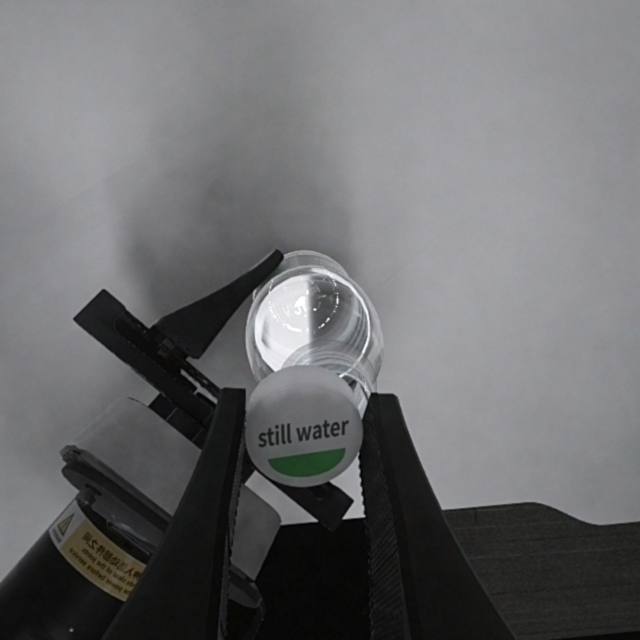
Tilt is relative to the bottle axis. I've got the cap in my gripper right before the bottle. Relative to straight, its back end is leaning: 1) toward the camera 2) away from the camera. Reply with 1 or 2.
2
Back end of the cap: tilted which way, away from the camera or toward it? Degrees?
Away from the camera, 6°
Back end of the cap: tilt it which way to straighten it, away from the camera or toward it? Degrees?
Toward the camera, 6°
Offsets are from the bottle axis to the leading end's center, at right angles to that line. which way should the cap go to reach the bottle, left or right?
right
